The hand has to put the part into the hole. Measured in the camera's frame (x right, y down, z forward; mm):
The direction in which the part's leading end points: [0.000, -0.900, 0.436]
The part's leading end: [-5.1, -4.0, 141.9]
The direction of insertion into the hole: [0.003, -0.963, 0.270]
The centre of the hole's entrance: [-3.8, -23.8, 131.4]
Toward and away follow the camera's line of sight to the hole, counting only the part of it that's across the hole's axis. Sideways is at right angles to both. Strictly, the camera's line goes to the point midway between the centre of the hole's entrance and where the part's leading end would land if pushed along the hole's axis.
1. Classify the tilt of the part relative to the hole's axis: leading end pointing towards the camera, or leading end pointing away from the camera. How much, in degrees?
10° away
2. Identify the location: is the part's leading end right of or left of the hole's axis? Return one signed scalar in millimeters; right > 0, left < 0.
-0.7
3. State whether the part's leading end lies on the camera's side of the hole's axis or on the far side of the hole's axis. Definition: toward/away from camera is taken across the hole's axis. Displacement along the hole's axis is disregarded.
Far side
